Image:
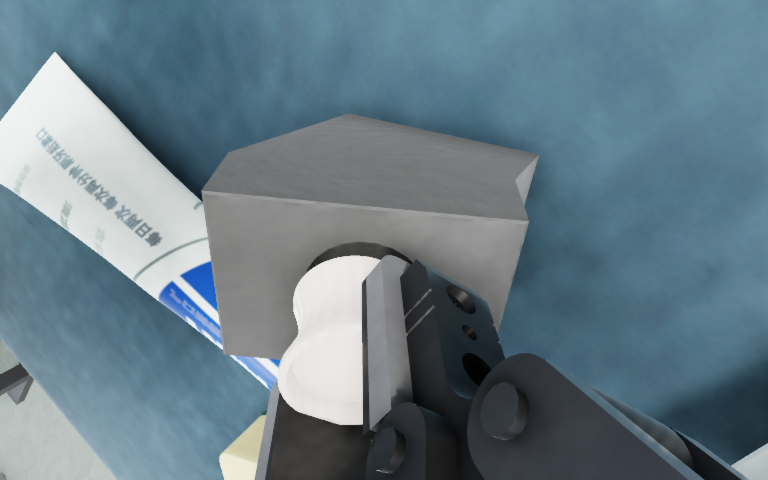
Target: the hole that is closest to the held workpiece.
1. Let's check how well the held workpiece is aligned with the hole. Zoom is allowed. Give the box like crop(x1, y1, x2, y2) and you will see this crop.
crop(230, 210, 460, 440)
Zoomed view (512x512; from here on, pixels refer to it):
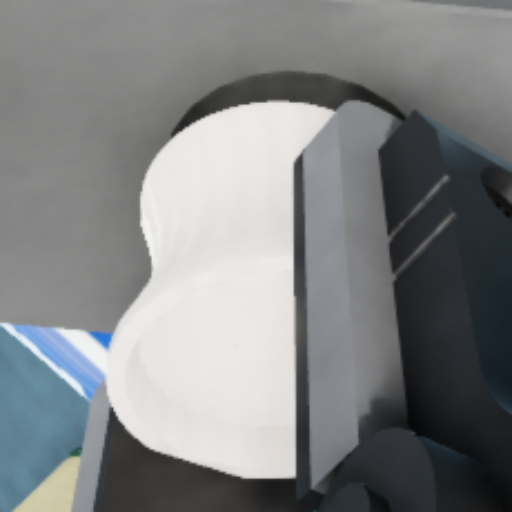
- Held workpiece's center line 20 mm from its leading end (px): (283, 359)
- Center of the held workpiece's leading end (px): (272, 201)
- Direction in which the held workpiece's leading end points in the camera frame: [-0.10, -0.61, 0.78]
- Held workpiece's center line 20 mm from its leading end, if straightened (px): (249, 350)
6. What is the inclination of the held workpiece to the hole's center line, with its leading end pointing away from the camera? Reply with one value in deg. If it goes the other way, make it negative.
-3
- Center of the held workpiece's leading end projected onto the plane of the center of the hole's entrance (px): (275, 180)
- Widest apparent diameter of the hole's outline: 274 px
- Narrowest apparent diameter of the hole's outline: 209 px
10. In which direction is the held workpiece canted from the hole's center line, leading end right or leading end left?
Left
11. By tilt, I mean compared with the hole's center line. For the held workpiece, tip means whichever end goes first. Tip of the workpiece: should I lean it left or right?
Right.
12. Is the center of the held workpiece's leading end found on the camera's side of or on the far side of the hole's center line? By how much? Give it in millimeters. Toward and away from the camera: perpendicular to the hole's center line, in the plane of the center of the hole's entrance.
0 mm
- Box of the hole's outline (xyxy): [163, 70, 436, 282]
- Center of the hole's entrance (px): (298, 183)
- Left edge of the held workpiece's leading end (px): (140, 197)
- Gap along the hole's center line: 3 mm
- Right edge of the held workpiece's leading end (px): (400, 204)
